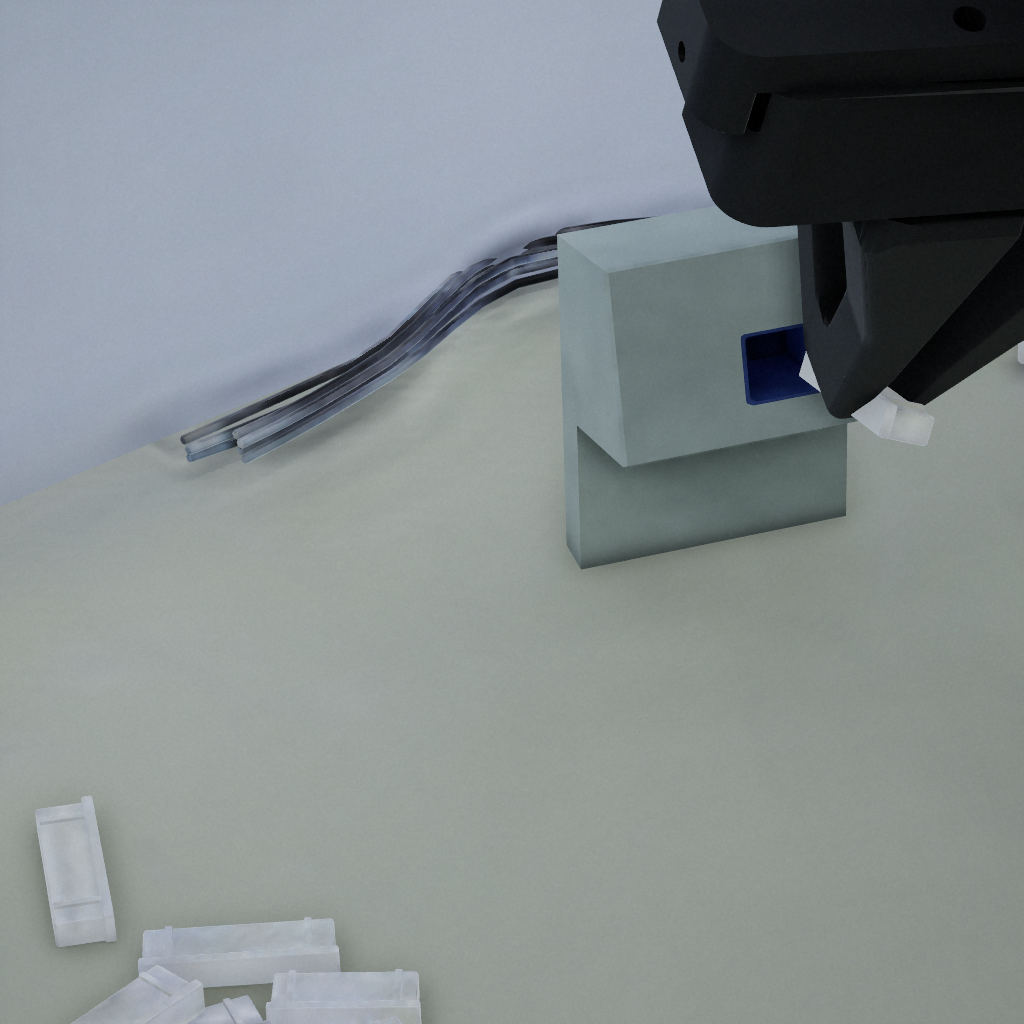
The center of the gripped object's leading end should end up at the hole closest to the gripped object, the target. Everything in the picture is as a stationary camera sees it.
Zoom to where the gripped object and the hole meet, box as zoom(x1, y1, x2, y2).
zoom(700, 210, 960, 470)
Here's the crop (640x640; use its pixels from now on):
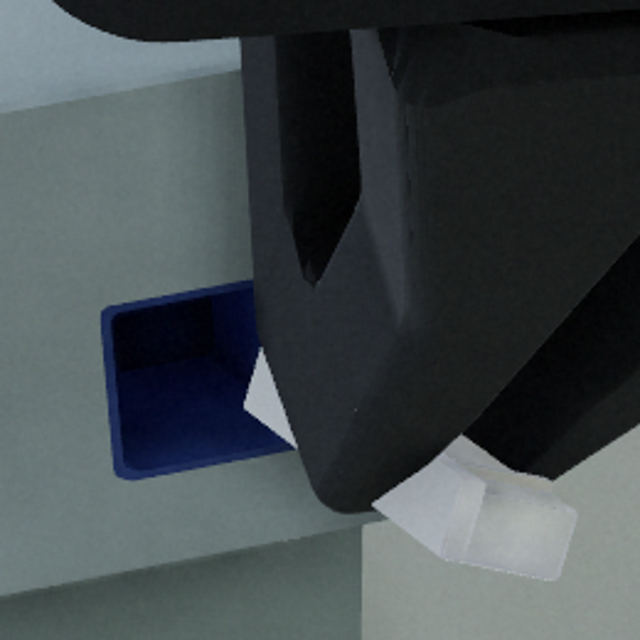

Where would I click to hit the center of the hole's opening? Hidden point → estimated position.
(219, 375)

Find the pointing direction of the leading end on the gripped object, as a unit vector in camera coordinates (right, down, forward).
[-0.28, -0.30, 0.91]

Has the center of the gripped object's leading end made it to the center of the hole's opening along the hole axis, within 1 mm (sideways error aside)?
No

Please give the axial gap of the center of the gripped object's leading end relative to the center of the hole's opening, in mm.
7.1 mm

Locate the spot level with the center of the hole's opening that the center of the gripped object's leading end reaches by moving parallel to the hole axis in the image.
(267, 351)

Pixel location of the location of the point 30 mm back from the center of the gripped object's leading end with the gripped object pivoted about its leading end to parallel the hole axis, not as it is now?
(506, 524)

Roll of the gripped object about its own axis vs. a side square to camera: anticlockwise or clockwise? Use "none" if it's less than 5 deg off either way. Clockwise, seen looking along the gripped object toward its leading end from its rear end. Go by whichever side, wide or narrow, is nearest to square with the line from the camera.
Anticlockwise

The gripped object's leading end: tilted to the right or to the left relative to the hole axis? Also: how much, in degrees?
0 deg

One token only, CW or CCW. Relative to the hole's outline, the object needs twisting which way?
CCW

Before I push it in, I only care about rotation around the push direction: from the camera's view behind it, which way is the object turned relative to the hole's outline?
Clockwise

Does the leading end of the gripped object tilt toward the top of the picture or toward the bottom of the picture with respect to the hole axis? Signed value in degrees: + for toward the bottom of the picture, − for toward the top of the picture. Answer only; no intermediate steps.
0

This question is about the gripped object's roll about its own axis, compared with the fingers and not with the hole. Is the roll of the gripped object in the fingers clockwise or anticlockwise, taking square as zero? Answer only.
Clockwise

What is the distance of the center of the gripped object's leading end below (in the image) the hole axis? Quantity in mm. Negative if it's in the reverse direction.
-1.2

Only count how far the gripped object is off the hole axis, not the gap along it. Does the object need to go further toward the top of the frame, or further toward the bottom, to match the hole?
Further toward the bottom
